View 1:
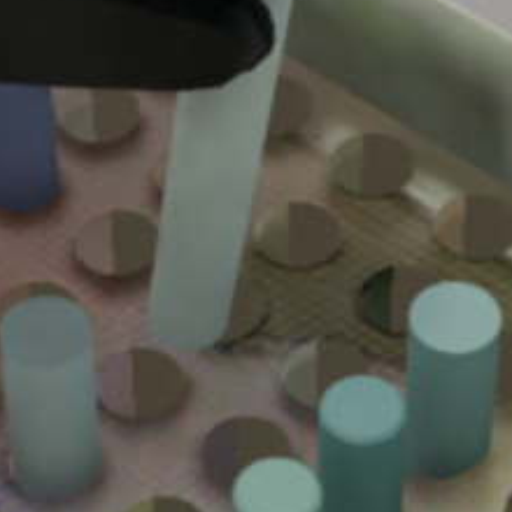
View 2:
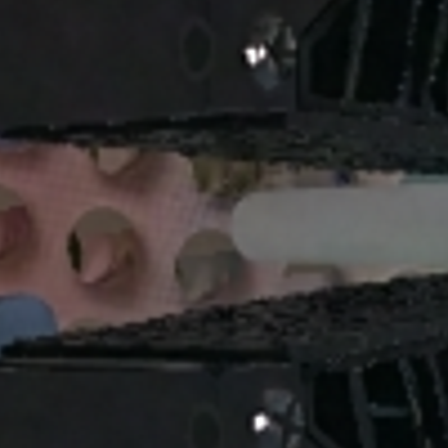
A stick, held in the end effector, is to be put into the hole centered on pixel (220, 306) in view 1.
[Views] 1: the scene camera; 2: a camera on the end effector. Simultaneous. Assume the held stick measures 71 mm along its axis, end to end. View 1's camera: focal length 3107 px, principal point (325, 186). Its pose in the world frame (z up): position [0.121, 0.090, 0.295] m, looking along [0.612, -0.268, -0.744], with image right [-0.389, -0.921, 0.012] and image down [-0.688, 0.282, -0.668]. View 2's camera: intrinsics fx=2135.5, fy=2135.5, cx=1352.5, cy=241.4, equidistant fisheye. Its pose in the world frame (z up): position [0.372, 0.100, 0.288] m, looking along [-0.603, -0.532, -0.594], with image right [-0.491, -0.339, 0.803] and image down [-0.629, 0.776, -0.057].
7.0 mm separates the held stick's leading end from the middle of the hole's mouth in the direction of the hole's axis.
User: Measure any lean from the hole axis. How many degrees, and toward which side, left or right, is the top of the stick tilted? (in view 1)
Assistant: 6 degrees, right

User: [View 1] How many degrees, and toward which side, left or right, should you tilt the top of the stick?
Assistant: 6 degrees, left

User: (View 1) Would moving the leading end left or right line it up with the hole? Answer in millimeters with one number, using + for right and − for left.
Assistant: 3

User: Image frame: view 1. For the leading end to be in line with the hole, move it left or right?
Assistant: Right

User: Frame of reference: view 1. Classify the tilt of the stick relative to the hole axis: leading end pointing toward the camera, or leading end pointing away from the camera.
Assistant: Away

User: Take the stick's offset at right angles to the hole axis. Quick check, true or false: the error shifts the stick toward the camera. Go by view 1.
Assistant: True

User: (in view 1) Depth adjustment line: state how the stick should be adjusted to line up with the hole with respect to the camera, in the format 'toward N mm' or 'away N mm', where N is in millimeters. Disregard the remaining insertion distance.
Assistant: away 7 mm

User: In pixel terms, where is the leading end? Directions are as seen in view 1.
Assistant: (187, 318)

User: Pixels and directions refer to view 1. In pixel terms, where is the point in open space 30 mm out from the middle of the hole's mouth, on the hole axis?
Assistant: (216, 100)

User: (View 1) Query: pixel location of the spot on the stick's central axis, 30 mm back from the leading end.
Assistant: (217, 139)

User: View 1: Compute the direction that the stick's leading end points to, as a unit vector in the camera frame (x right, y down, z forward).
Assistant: [-0.13, 0.57, 0.81]

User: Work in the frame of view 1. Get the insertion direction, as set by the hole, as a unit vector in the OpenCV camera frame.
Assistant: [-0.01, 0.67, 0.74]

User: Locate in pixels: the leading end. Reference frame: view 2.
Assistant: (257, 226)

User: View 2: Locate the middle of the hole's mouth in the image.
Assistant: (225, 160)

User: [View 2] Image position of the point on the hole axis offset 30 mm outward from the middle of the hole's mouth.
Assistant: (337, 135)

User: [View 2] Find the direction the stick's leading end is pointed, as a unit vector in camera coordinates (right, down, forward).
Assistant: [-0.89, 0.00, 0.46]

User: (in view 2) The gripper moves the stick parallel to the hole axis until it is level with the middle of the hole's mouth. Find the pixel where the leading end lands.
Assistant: (233, 230)

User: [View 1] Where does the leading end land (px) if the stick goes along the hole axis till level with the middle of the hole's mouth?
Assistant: (188, 364)
